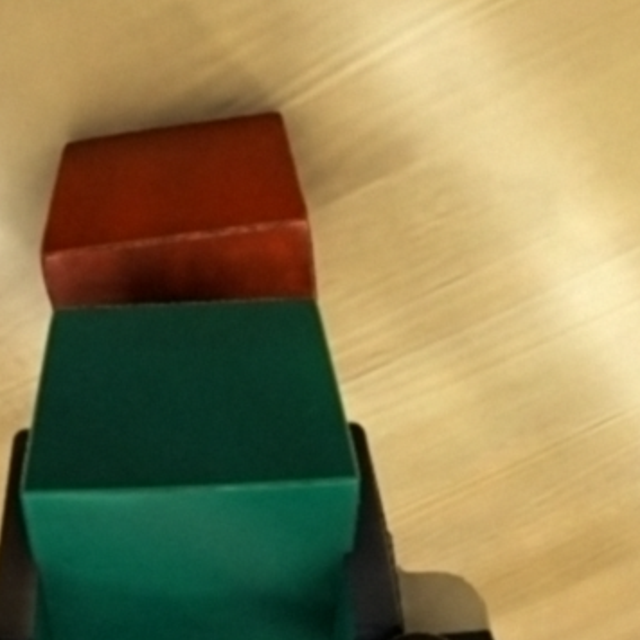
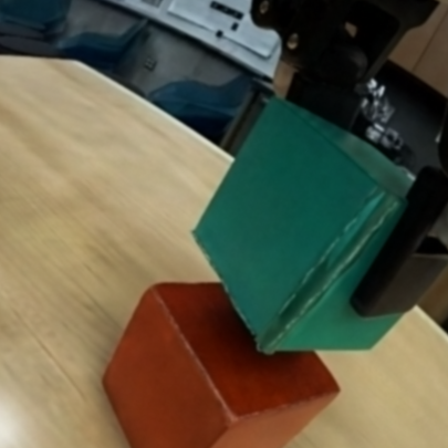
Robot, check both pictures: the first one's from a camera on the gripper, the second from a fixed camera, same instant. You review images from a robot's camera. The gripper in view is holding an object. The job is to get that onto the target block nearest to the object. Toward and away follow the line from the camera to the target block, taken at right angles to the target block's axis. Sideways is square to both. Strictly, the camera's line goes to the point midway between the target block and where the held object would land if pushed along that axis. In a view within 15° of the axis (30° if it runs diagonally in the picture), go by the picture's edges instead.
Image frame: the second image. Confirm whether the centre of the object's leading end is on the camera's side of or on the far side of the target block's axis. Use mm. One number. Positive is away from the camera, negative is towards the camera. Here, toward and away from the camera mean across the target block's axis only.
0

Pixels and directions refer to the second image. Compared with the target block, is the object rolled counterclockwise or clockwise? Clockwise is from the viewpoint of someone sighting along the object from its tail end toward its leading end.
clockwise

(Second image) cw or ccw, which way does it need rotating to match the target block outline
ccw

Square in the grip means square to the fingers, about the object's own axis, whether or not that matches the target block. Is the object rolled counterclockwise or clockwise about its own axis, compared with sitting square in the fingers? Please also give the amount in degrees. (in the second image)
2 degrees counterclockwise

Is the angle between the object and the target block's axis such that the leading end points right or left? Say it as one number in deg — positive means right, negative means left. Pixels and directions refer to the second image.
-1
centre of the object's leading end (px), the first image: (190, 407)
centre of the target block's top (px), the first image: (192, 347)
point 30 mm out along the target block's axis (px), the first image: (194, 454)
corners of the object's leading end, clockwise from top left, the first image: (49, 305), (320, 293), (311, 492), (79, 502)
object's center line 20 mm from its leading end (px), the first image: (193, 484)
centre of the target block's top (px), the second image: (251, 337)
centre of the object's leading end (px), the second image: (282, 293)
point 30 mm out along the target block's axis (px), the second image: (305, 262)
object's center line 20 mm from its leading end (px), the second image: (322, 238)
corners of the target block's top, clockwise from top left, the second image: (147, 280), (262, 280), (345, 389), (233, 423)
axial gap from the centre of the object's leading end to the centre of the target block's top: 18 mm
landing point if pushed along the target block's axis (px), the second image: (251, 336)
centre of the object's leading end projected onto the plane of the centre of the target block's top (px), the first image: (189, 347)

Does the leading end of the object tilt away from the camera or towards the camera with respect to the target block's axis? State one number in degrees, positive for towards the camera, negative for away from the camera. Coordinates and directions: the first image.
-1
